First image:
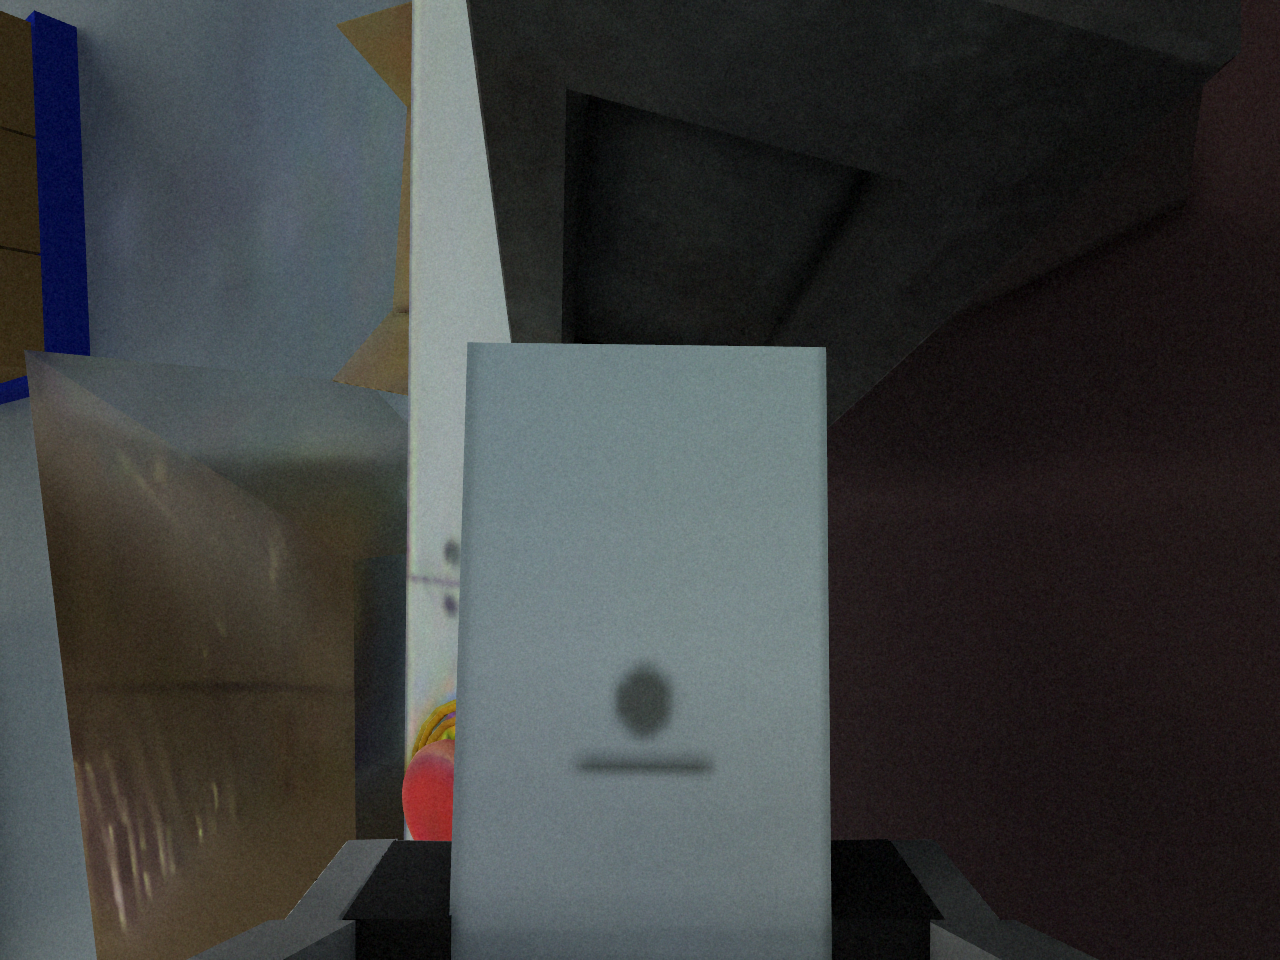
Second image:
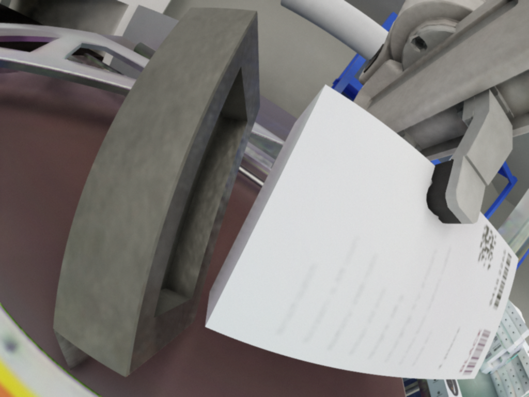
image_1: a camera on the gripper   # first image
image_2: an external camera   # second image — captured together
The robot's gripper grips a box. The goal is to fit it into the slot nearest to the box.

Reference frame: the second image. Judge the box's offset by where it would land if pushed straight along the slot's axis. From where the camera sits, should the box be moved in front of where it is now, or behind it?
behind
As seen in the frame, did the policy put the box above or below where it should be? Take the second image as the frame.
Above
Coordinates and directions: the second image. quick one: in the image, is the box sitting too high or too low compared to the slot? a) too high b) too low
a
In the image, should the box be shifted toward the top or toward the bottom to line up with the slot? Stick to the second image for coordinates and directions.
Toward the bottom
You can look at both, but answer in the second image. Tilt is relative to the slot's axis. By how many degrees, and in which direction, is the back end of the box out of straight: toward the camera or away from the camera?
11°, away from the camera
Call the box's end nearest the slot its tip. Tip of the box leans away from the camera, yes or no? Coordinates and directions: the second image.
No
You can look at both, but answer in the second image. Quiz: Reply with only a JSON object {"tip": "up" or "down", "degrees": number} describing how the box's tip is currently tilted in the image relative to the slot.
{"tip": "up", "degrees": 13}
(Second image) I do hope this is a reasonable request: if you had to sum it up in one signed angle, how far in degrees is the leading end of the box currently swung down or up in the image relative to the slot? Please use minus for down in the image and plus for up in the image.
+13°
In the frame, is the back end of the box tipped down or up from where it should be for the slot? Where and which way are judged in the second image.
down
